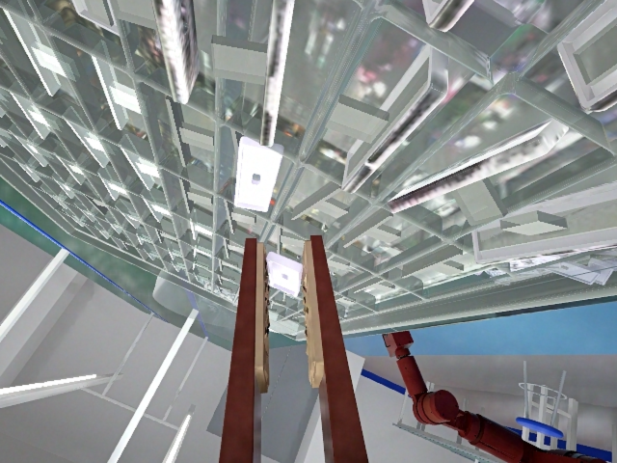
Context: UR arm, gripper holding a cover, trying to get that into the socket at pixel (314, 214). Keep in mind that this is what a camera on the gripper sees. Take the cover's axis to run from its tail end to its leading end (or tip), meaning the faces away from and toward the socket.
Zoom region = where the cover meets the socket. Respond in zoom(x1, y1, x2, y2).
zoom(190, 110, 420, 340)
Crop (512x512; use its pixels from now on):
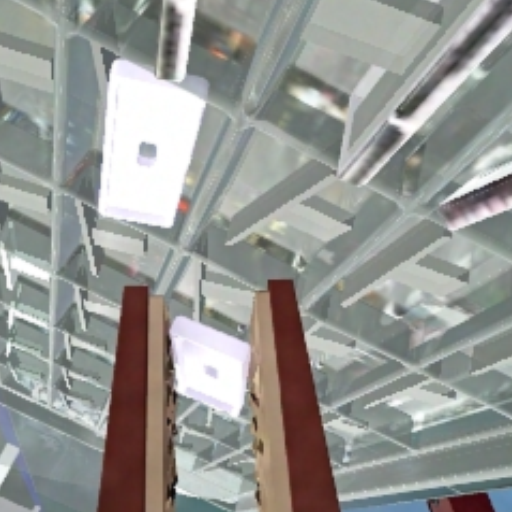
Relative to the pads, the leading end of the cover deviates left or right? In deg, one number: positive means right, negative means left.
26
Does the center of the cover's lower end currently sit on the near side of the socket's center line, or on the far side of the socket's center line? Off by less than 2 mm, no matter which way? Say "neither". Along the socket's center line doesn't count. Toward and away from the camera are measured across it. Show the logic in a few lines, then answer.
Leading end at (214, 363), socket at (276, 232)
Gap along the axis ≈ 14.2 mm
Pushed straight in, it lands at (247, 291)
Its miss has a component of 64.8 px to the far side
Scale that way ≈ 2.64 px/mm
Offset = 64.8 / 2.64 = 24.5 mm
Final answer: far side
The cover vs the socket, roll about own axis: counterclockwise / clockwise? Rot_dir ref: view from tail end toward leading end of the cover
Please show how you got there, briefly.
Across its leading end, its midline runs from (182, 349) to (248, 377)
Matched to the socket, that would run from (182, 347) to (247, 378)
So it's rolled about 12° counterclockwise
Final answer: counterclockwise
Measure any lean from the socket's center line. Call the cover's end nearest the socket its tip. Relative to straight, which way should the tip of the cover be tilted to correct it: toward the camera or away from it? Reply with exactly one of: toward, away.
away
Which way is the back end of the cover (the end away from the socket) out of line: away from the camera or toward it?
Away from the camera
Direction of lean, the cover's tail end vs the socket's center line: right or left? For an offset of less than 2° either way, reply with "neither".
neither
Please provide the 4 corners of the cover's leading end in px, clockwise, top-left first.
(176, 312), (253, 344), (244, 402), (185, 377)
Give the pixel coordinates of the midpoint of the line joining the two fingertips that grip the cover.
(210, 333)
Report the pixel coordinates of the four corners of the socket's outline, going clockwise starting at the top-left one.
(245, 125), (402, 207), (297, 306), (185, 249)
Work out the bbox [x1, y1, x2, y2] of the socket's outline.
[185, 125, 402, 306]
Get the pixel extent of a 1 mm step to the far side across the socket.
3.2
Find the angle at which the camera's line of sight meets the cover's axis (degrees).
75
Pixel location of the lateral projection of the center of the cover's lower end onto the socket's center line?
(238, 316)
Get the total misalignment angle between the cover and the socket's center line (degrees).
2
